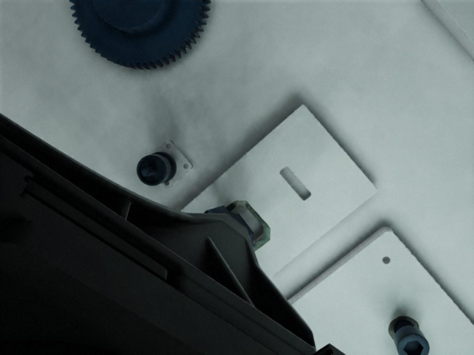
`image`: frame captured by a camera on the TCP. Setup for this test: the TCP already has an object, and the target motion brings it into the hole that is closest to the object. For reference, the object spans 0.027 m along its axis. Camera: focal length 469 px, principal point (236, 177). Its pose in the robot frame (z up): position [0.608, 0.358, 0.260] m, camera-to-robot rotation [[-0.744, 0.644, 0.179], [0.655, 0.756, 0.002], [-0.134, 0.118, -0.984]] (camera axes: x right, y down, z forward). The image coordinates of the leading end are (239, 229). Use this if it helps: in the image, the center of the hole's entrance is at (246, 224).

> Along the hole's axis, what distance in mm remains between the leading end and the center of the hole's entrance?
Can't tell exactly from nearly end-on: about 0 to 20 mm. A look from the side would settle it.
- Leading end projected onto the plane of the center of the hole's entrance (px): (240, 226)
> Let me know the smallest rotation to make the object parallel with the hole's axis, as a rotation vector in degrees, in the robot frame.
[-12, -10, 0]
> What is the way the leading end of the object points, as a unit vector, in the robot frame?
[-0.18, 0.21, -0.96]
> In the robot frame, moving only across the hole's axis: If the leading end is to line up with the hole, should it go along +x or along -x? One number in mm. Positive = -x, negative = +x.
3.0
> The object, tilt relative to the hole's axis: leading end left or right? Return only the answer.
Right
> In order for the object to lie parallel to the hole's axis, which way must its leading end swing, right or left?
Left
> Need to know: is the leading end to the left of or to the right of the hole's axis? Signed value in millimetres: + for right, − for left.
-2.9
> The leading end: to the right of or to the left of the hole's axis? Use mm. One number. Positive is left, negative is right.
2.9
